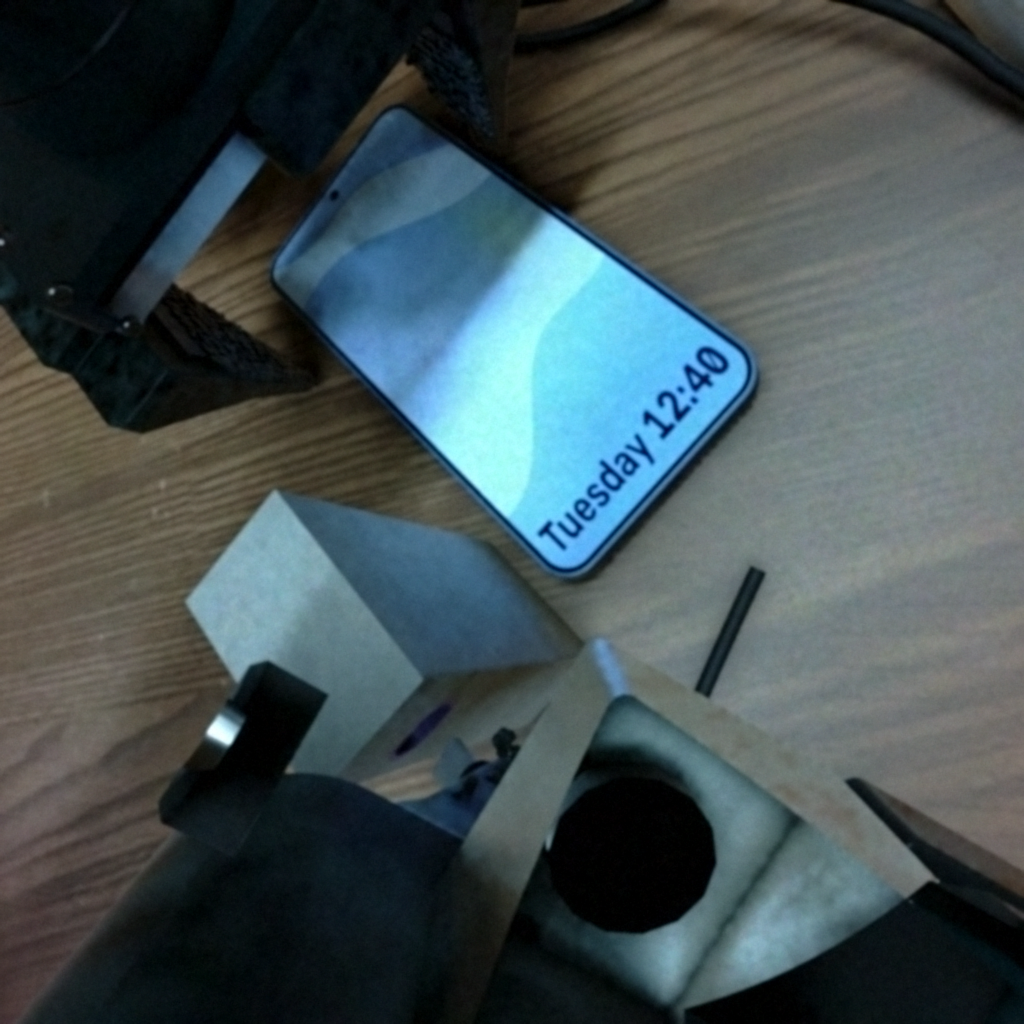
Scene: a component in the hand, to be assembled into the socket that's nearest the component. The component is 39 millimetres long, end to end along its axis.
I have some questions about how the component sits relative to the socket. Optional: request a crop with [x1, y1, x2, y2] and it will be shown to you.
[360, 670, 490, 800]
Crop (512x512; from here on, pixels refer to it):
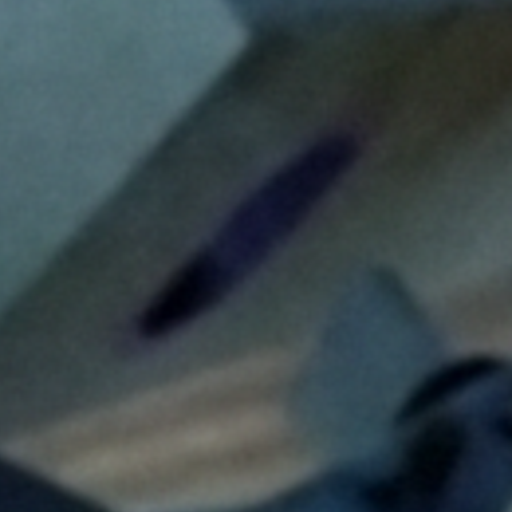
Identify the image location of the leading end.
(335, 338)
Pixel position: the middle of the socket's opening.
(249, 236)
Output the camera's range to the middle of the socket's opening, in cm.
12.9 cm
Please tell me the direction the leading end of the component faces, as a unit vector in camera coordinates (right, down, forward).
[-0.55, -0.41, 0.73]
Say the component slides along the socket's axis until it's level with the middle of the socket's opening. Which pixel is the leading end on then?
(256, 233)
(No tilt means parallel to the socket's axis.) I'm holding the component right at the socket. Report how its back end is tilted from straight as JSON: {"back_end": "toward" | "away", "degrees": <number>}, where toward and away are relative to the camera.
{"back_end": "toward", "degrees": 25}
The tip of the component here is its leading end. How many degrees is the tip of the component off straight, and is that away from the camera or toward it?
25°, away from the camera
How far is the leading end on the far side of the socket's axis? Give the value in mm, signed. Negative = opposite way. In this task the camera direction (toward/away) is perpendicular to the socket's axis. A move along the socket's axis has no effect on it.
0
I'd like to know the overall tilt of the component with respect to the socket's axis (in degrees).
25°
